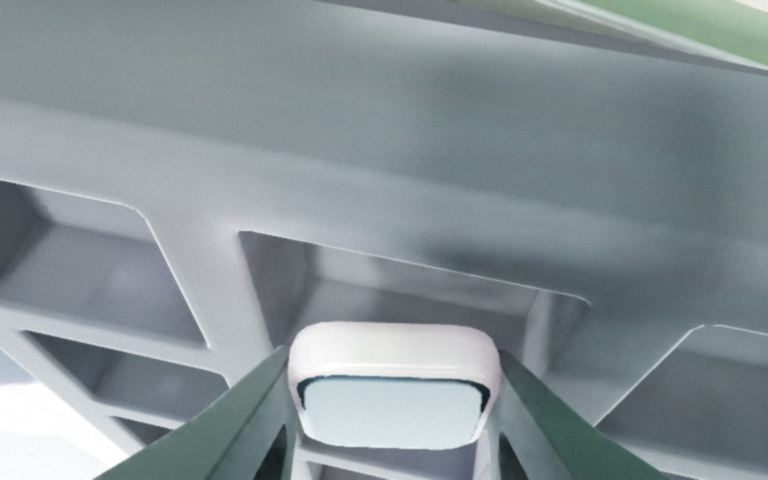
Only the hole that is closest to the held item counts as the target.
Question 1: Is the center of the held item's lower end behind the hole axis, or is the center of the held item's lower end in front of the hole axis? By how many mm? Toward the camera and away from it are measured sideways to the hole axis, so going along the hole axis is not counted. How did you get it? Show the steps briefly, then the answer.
Leading end at [393, 361], hole at [399, 340]
Gap along the axis ≈ 5.0 mm
Pushed straight in, it lands at [398, 339]
Its miss has a component of 0.8 px toward the viewer
Scale that way ≈ 2.1 px/mm
Offset = 0.8 / 2.1 = 0.4 mm
So: 0.4 mm in front
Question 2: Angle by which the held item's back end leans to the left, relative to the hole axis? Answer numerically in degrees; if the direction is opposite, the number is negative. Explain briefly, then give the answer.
Leading end at [393, 361]
10 mm back along its center line: [392, 411]
If it were straight, that would be at [382, 410]
The difference has a component of 9.6 px to the right
At about 5.31 px/mm, that's 9.6 / 5.31 = 1.8 mm
Its back end leans asin(1.8 / 10) = 10° that way, so its leading end points to the left
So: -10
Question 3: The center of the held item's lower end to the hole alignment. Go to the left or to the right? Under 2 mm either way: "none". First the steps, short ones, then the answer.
Leading end at [393, 361], hole at [399, 340]
Gap along the axis ≈ 5.0 mm
Pushed straight in, it lands at [398, 339]
Its miss has a component of 1.1 px to the left
Scale that way ≈ 4.94 px/mm
Offset = 1.1 / 4.94 = 0.2 mm
So: none
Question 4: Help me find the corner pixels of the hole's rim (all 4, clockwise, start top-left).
[230, 228], [597, 302], [518, 418], [272, 364]
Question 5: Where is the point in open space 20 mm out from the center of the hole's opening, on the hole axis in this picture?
[377, 437]
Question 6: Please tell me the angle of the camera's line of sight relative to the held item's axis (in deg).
67
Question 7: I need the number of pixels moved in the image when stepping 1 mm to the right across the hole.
4.9
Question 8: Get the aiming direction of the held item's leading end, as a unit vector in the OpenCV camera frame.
[0.03, -0.83, 0.56]
